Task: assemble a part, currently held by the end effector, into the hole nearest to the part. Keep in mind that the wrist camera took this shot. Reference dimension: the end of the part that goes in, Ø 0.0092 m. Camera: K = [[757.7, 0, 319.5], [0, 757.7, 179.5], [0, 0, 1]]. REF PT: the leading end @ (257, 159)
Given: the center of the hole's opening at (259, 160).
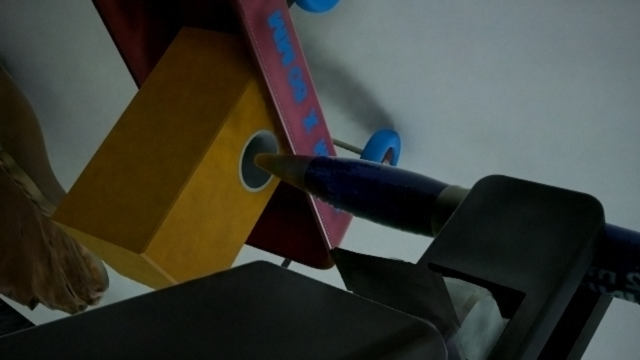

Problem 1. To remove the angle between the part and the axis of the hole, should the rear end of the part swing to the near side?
no

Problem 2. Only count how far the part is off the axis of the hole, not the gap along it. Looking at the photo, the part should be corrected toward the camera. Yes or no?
No

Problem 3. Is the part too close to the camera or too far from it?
Too close

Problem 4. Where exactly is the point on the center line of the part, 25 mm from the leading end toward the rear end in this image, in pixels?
(340, 182)

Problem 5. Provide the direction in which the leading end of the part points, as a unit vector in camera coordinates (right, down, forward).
[-0.73, -0.21, 0.65]

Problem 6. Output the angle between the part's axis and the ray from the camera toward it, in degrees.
44.7°

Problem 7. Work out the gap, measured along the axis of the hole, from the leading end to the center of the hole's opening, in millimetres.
6 mm

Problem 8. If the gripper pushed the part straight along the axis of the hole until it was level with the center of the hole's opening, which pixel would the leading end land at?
(237, 153)
